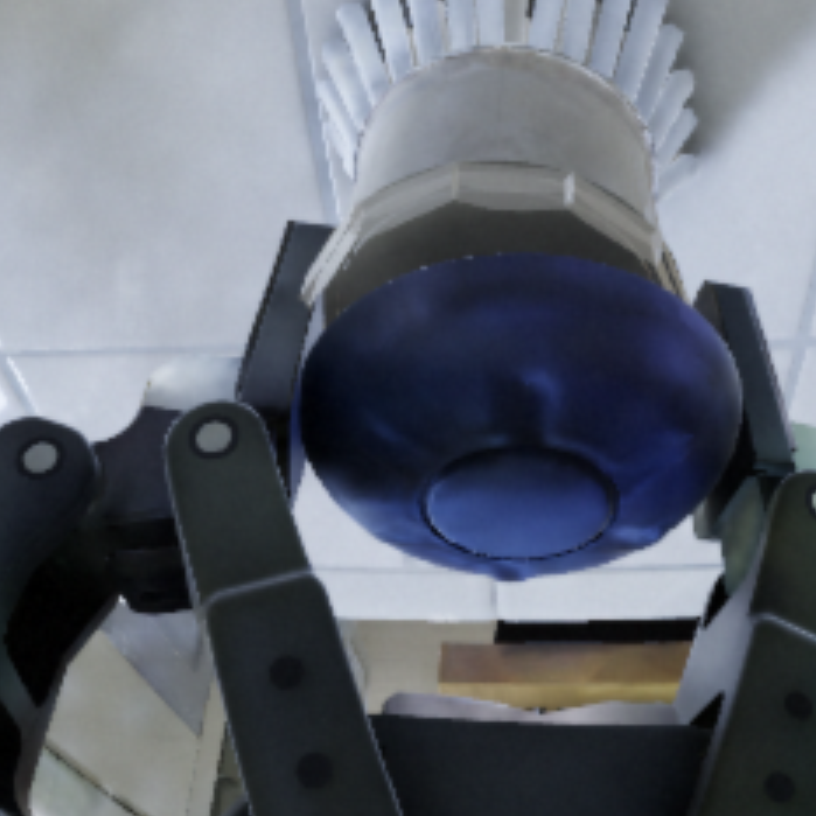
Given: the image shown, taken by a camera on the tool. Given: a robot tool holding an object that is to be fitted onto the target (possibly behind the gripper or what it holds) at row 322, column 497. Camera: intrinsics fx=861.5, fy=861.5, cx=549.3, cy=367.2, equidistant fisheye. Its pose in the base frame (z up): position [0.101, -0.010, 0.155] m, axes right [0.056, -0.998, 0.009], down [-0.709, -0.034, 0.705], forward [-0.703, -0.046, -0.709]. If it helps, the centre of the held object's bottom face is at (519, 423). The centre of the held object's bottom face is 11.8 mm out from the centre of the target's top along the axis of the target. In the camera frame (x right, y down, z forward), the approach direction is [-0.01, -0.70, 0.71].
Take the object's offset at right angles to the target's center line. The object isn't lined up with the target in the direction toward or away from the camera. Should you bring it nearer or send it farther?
Nearer
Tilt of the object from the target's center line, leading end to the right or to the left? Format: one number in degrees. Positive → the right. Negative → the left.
-1
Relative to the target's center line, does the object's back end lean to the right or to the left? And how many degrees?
Right, 1 degree
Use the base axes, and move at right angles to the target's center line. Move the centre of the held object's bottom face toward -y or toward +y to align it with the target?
+y
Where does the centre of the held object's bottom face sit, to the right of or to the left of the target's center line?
Right
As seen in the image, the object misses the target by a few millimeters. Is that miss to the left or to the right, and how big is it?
To the right, 4 mm
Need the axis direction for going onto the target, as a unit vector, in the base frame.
[0.00, 0.00, -1.00]
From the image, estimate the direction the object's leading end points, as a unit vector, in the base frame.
[0.01, 0.02, -1.00]
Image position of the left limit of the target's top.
(310, 316)
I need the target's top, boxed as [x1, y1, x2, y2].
[311, 162, 686, 443]
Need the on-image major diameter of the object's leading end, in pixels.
441 px
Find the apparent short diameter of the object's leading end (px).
297 px
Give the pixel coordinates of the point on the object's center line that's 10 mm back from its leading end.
(519, 484)
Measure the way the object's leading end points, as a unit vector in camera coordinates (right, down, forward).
[-0.03, -0.71, 0.70]
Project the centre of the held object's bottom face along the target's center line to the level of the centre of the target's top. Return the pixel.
(520, 361)
